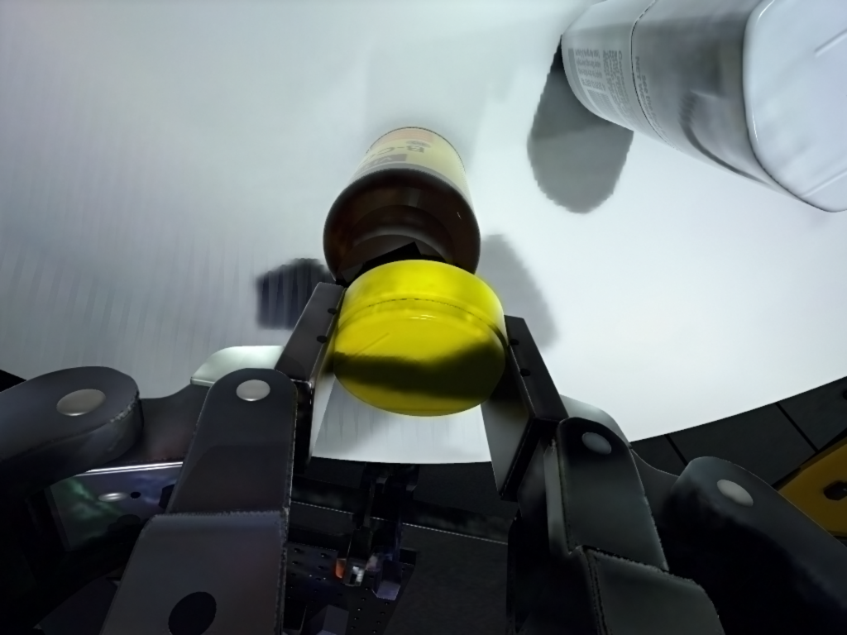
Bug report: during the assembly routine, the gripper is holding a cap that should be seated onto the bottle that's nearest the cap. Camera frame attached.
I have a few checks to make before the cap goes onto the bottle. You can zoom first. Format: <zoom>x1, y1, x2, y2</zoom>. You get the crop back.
<zoom>230, 160, 570, 500</zoom>
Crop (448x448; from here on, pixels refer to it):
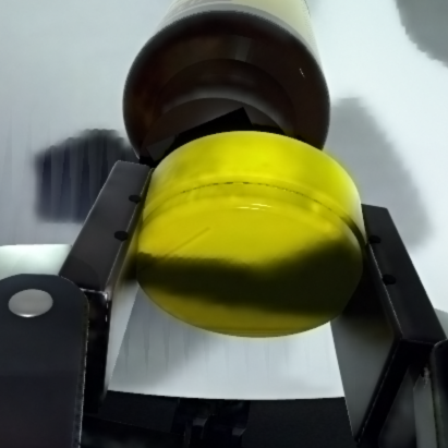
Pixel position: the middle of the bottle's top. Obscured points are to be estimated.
[217, 172]
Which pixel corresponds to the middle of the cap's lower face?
[252, 214]
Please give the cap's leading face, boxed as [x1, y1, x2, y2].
[145, 130, 361, 277]
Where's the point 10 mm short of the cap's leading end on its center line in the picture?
[248, 257]
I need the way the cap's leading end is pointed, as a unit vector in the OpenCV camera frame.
[0.07, -0.73, 0.68]
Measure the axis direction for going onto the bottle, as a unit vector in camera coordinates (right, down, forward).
[0.02, -0.55, 0.84]
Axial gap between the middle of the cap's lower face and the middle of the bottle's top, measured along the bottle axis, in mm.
10.2 mm
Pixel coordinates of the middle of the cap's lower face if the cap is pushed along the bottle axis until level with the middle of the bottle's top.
[253, 186]
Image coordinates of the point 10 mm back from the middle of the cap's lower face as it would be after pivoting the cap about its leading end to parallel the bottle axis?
[250, 247]
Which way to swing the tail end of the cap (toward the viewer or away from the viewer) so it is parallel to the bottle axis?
Toward
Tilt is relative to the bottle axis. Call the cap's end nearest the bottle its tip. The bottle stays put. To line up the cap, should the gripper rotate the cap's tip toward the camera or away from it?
Rotate the tip 14° away from the camera.
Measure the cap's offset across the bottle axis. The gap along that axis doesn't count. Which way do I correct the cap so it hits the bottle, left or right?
left
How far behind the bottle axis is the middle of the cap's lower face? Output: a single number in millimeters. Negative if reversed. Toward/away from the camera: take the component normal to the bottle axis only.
2.4
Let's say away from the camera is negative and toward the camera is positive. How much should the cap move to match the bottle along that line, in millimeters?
+2.4 mm
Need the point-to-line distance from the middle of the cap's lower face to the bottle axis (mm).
7.8
